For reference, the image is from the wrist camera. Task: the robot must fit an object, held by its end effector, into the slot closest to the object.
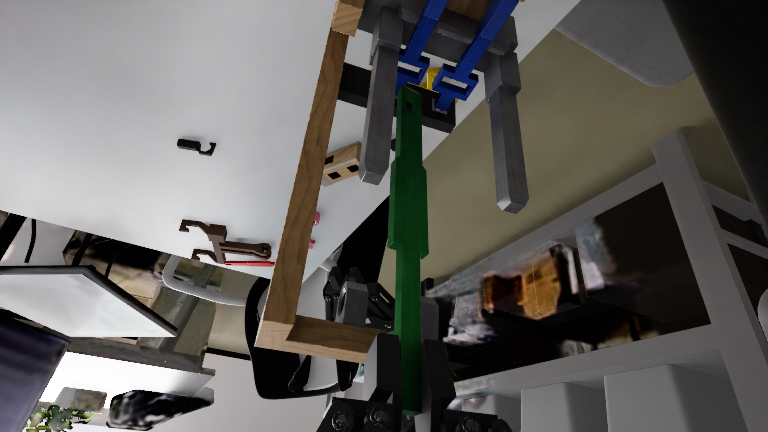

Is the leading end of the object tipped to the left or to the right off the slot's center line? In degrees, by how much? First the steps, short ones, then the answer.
Leading end at [409, 89]
50 mm back along its center line: [408, 155]
If it were straight, that would be at [404, 163]
The difference has a component of 3.7 px to the right
At about 2.16 px/mm, that's 3.7 / 2.16 = 1.7 mm
Its rear end leans asin(1.7 / 50) = 2° that way, so its leading end points to the left
Final answer: 2 degrees left

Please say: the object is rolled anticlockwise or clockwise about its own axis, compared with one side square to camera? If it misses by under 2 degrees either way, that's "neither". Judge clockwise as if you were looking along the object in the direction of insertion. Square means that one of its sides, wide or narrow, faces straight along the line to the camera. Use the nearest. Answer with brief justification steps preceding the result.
Across its leading end, its midline runs from [401, 85] to [417, 93]
Square to the camera, that would run from [399, 89] to [418, 89]
So it's rolled about 31° clockwise
Final answer: Clockwise

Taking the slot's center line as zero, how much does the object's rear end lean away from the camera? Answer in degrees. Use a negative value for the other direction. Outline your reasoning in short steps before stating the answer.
If it were straight, the object would be seen about 41° from end-on
It's seen about 36° from end-on
Its rear end leans 41 - 36 = 5° nearer to the camera, so its leading end points further from the camera
Final answer: -5

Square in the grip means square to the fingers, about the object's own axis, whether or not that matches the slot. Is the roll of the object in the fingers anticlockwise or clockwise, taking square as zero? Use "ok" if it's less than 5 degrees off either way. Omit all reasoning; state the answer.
Clockwise

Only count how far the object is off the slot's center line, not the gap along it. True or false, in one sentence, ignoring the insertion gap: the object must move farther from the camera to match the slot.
True, it must move farther from the camera.

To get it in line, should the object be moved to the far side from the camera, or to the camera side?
To the far side from the camera, 2.1 mm.

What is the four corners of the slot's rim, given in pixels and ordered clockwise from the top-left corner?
[393, 59], [423, 69], [418, 79], [388, 69]

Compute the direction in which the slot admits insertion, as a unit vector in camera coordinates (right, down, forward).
[0.08, -0.85, 0.53]

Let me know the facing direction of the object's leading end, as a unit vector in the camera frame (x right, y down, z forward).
[0.04, -0.79, 0.61]

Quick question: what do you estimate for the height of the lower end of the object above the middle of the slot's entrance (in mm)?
18.2

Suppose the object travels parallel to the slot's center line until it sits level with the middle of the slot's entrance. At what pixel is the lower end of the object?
[410, 66]
